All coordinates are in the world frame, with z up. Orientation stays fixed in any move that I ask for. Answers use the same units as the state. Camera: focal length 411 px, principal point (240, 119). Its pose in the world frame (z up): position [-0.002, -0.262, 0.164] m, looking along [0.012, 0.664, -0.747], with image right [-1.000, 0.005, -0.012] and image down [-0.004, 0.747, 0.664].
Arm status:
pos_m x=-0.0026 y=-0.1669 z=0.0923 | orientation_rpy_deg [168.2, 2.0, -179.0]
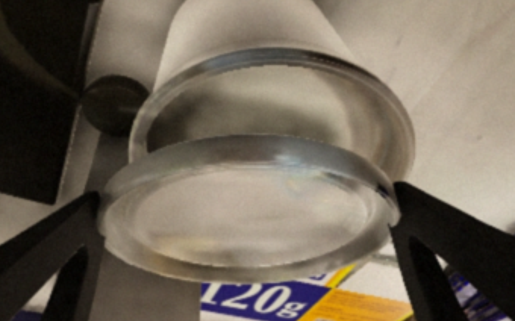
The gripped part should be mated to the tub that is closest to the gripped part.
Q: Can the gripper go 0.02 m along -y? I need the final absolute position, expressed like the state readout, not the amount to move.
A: x=-0.0026 y=-0.1869 z=0.0923
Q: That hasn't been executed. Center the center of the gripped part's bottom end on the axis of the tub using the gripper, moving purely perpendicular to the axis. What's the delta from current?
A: x=-0.0074 y=-0.0013 z=0.0000
